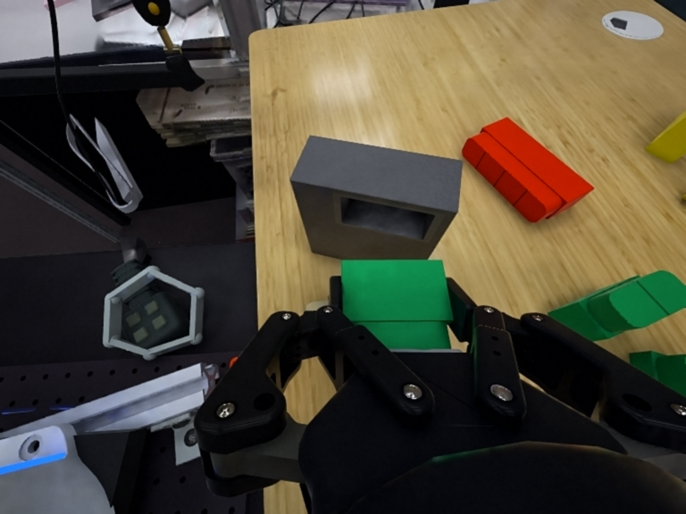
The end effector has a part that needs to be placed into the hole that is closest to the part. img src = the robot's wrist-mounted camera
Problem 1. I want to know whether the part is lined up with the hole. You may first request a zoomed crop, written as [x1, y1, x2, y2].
[280, 150, 510, 380]
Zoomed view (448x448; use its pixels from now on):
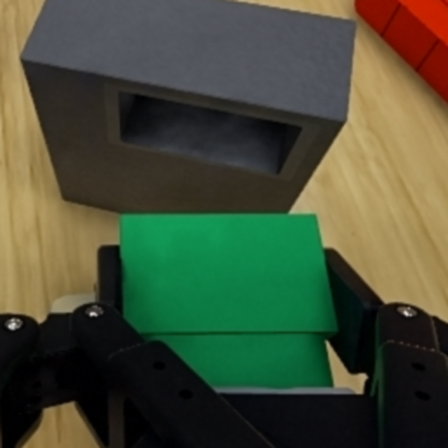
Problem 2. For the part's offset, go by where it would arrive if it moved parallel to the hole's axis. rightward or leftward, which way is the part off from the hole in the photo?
rightward
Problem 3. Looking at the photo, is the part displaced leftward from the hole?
No
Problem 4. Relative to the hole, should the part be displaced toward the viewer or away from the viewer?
Toward the viewer
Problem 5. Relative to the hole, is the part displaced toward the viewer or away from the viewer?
Away from the viewer
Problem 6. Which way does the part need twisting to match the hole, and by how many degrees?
Counterclockwise, 2°
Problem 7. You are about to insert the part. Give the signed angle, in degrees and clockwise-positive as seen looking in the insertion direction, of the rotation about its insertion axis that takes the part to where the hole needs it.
-2°
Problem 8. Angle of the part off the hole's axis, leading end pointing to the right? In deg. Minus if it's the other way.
-15
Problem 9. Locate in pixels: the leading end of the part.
(210,234)
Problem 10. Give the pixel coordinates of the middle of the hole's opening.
(202,135)
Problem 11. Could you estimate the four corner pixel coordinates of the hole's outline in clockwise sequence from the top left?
(117,90), (303,126), (278,175), (120,141)
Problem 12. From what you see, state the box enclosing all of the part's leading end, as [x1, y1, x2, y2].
[119, 213, 317, 251]
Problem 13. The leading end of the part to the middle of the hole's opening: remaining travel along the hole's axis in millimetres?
37.4 mm
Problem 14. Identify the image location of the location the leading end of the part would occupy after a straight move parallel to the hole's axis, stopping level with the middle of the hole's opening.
(229,144)
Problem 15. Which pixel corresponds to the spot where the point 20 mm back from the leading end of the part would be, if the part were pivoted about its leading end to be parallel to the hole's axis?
(199,288)
